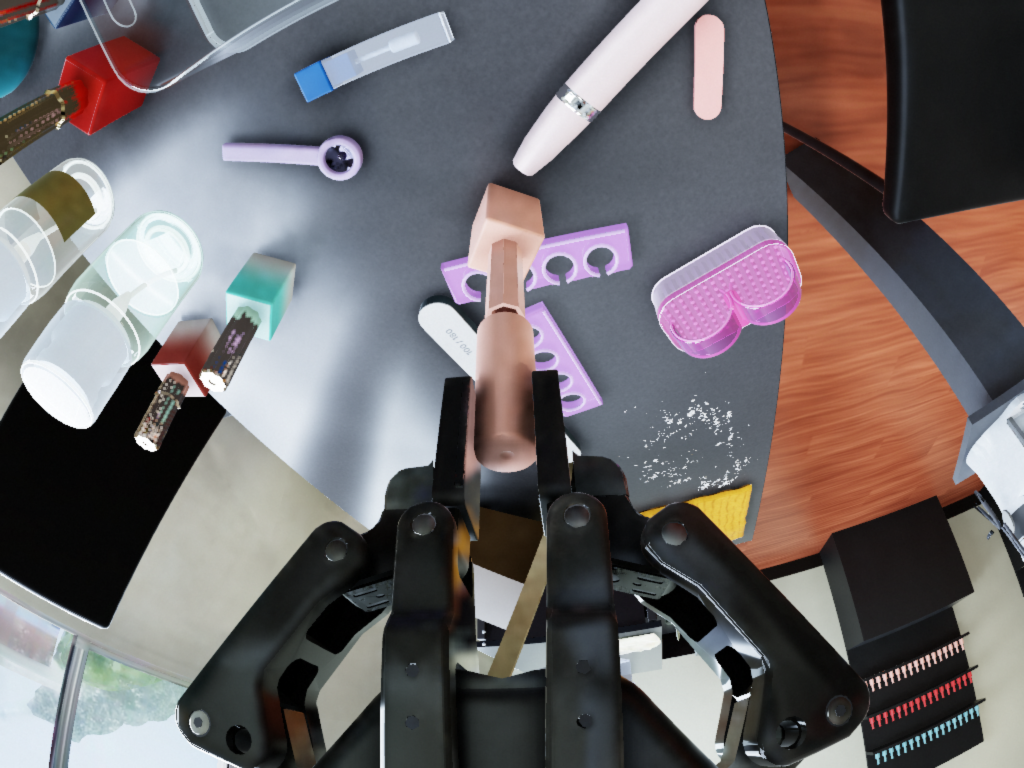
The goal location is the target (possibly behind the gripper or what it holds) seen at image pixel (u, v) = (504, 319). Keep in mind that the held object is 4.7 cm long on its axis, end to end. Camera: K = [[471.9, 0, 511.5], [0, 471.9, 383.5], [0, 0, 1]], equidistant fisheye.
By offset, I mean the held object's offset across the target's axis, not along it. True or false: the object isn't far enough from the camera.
True
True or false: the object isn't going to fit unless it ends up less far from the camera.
False
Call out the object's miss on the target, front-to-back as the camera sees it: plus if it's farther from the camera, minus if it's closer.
-2.4 mm
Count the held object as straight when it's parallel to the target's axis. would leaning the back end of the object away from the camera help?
yes
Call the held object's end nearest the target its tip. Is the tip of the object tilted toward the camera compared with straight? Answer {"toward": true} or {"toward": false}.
{"toward": false}
